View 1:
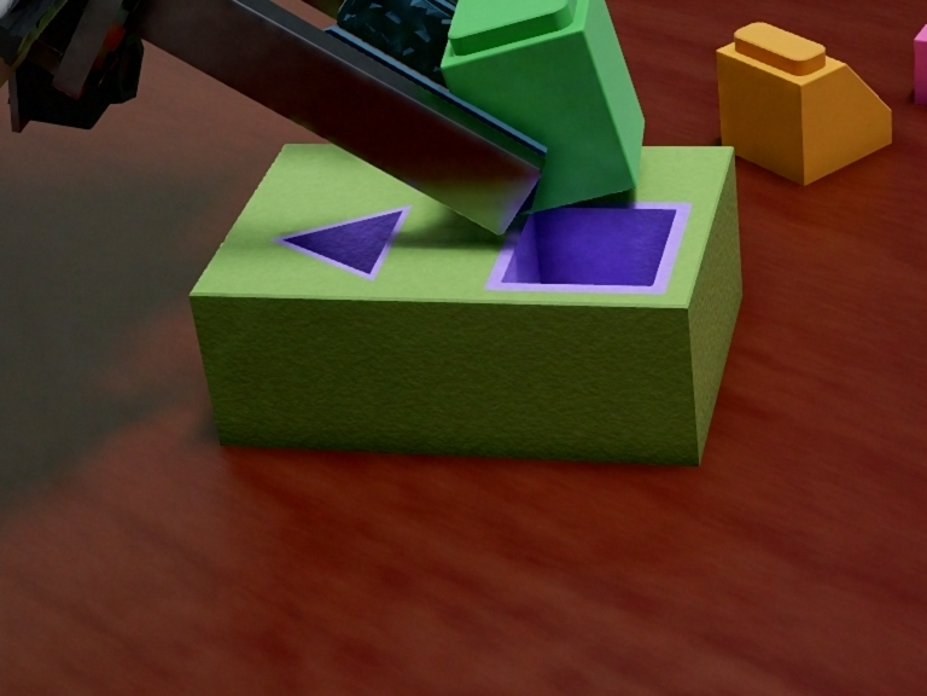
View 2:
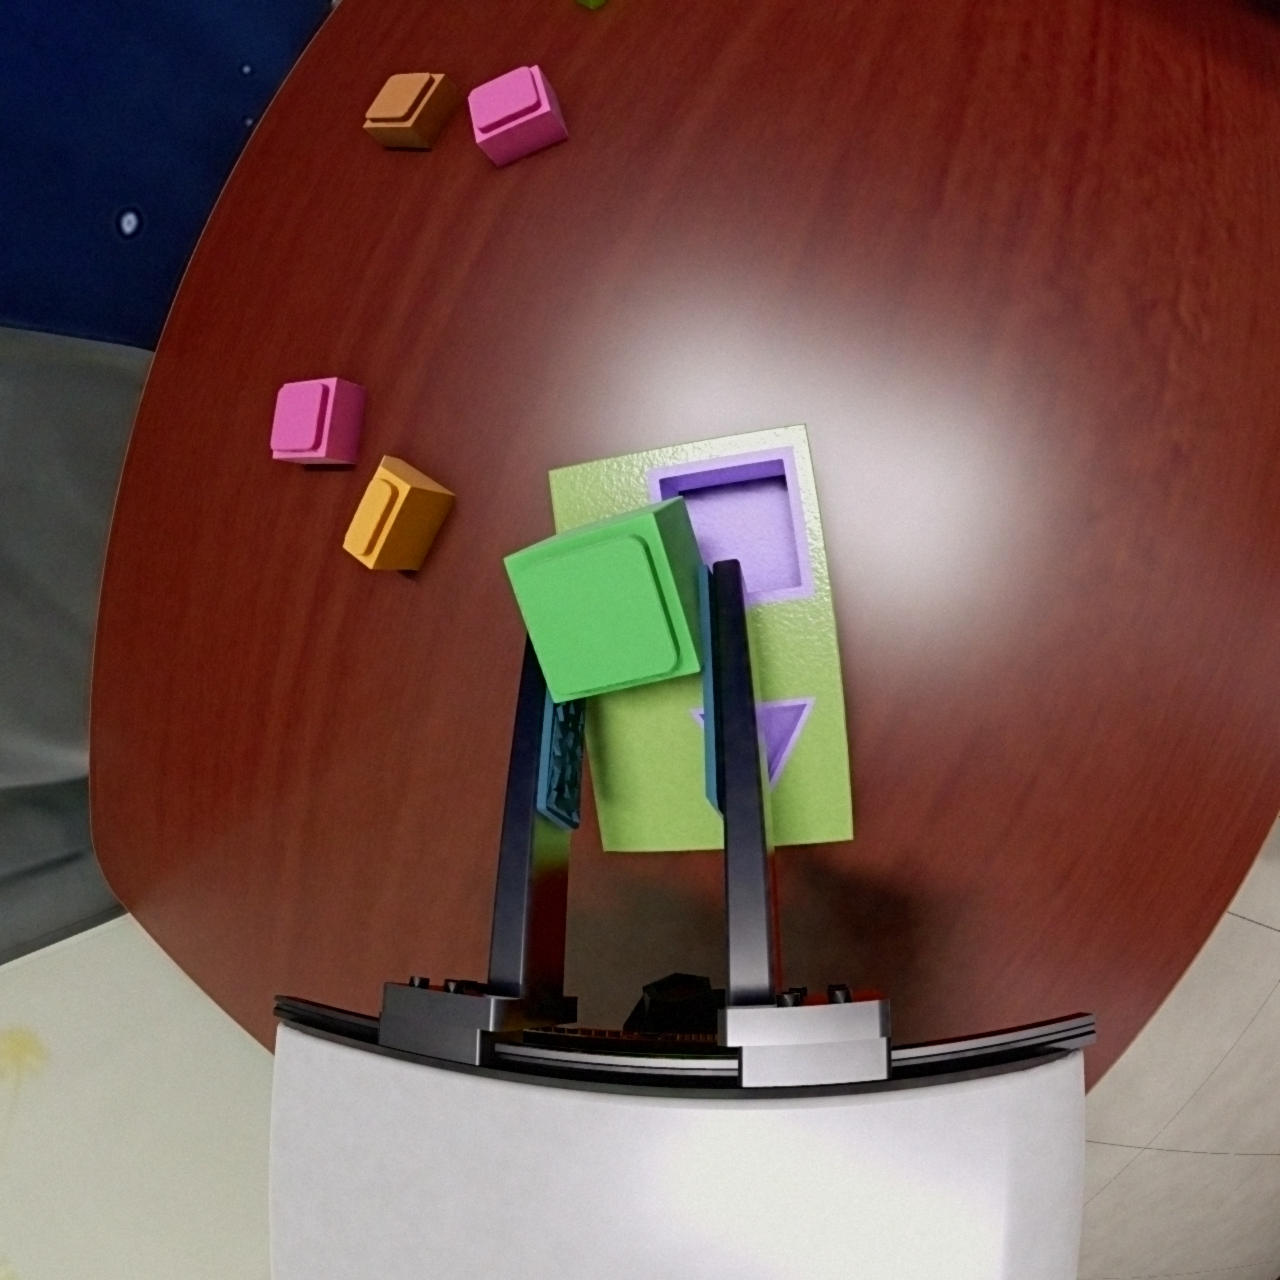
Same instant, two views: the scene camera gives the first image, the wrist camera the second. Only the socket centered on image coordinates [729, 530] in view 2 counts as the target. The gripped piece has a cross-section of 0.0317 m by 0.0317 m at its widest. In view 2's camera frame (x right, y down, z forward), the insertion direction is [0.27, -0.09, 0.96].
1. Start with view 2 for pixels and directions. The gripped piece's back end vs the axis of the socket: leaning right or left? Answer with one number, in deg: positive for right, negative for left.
3
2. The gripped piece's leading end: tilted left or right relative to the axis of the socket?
Left
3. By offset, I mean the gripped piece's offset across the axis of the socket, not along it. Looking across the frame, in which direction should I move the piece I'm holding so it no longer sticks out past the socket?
To the right.
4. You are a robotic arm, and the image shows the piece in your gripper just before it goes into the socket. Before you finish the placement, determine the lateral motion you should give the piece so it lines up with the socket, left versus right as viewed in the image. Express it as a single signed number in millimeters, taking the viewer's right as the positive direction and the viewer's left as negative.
+21.4 mm
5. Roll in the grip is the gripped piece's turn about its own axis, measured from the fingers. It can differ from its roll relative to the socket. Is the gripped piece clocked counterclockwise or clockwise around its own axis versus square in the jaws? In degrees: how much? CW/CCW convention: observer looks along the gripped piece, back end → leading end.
6° counterclockwise
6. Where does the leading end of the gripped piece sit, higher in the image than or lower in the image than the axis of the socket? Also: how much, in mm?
11.0 mm lower
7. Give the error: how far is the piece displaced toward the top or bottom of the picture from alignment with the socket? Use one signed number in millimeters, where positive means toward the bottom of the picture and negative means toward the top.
+11.0 mm
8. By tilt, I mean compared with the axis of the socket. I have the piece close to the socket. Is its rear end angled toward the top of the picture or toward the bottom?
Bottom
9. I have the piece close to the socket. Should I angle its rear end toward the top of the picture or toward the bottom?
Top
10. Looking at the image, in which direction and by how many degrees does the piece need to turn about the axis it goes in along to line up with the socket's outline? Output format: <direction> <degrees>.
clockwise 7
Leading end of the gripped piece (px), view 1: (572, 170)
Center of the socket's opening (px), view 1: (590, 245)
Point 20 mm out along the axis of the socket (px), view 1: (582, 162)
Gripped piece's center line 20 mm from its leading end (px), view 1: (544, 91)
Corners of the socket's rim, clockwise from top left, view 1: (532, 207), (677, 209), (652, 286), (500, 282)
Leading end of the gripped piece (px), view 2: (640, 573)
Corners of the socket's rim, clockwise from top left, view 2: (658, 478), (783, 458), (802, 586), (675, 602)
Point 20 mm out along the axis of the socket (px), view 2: (717, 523)
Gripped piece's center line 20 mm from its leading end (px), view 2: (622, 592)
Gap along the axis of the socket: 5.8 mm
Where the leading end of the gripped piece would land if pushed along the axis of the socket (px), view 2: (646, 573)
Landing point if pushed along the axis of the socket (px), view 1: (575, 193)
